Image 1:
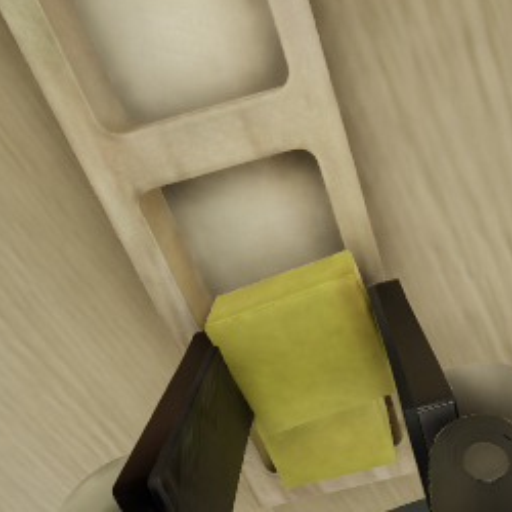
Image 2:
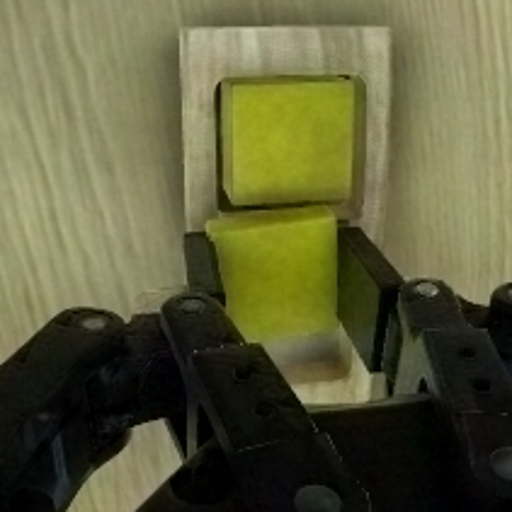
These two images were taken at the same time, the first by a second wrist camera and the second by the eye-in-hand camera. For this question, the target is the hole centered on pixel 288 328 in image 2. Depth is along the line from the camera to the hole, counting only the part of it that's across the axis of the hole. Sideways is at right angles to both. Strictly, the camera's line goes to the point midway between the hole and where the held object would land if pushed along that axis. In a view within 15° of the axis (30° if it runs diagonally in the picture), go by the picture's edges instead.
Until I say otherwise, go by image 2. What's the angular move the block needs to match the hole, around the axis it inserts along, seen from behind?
5 degrees clockwise

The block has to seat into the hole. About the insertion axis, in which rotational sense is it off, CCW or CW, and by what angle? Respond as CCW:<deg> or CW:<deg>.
CCW:5

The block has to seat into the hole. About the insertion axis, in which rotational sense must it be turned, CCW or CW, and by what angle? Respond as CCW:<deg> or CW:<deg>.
CW:5

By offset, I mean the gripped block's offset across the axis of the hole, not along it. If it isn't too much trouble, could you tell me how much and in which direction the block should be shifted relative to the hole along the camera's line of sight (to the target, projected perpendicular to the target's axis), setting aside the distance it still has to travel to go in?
21.5 mm away from the camera

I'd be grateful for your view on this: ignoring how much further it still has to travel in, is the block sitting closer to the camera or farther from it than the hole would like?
closer

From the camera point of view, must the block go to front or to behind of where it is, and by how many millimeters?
To behind, 21.5 mm

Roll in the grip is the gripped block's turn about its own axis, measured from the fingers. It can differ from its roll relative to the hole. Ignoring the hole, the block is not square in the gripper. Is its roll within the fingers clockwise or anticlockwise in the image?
Anticlockwise
